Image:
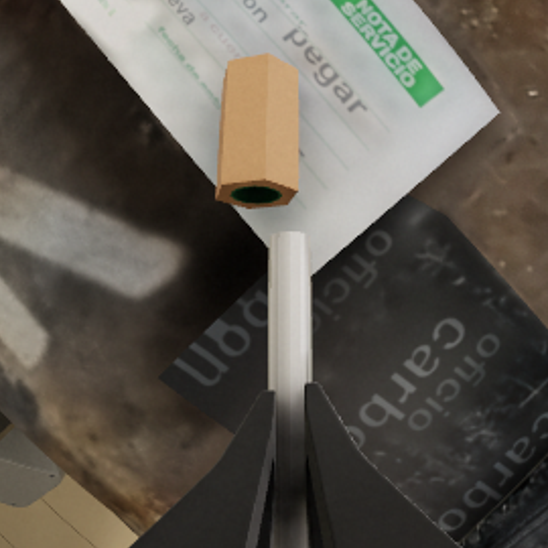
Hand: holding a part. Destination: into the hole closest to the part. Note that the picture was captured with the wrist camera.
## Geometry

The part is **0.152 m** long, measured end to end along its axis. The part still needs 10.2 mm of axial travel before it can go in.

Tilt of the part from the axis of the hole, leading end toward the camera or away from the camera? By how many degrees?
0°
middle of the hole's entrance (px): (256, 195)
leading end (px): (290, 237)
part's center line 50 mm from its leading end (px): (290, 446)
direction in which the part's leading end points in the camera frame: [-0.01, -0.97, 0.24]
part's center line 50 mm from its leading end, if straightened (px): (292, 445)
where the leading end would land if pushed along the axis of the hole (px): (289, 198)
